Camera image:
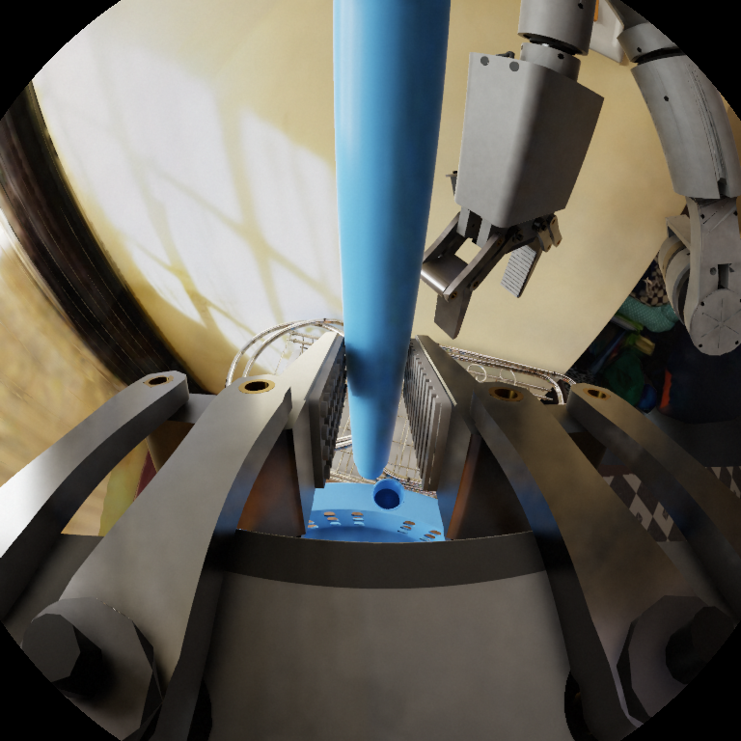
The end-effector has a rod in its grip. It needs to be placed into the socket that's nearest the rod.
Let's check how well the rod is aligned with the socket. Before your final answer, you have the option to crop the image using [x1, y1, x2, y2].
[320, 400, 440, 520]
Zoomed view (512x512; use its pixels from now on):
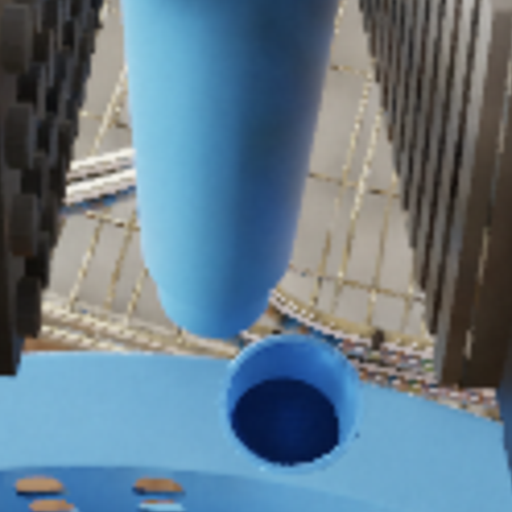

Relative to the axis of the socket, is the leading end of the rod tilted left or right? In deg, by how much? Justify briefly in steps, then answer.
Leading end at (214, 286)
50 mm back along its center line: (222, 139)
If it were straight, that would be at (213, 173)
The difference has a component of 9.7 px right
At about 8.5 px/mm, that's 9.7 / 8.5 = 1.1 mm
Its back end leans asin(1.1 / 50) = 1° that way, so its leading end points left
=> left, 1 degree

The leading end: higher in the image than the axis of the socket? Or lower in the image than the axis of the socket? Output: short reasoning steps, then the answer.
Leading end at (214, 286), socket at (291, 403)
Gap along the axis ≈ 7.3 mm
Pushed straight in, it lands at (215, 299)
Its miss has a component of 105.4 px toward the top of the picture
Scale that way ≈ 6.18 px/mm
Offset = 105.4 / 6.18 = 17.1 mm
=> higher

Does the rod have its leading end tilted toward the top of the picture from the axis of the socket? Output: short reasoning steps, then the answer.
Leading end at (214, 286)
50 mm back along its center line: (222, 139)
If it were straight, that would be at (213, 173)
The difference has a component of 34.4 px toward the top of the picture
At about 7.87 px/mm, that's 34.4 / 7.87 = 4.4 mm
Its back end leans asin(4.4 / 50) = 5° that way, so its leading end points toward the bottom of the picture
=> no
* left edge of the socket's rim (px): (227, 404)
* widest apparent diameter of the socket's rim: 127 px
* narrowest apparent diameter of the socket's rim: 121 px
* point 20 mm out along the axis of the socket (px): (299, 378)
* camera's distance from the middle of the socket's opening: 20.7 cm
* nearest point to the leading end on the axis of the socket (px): (294, 395)
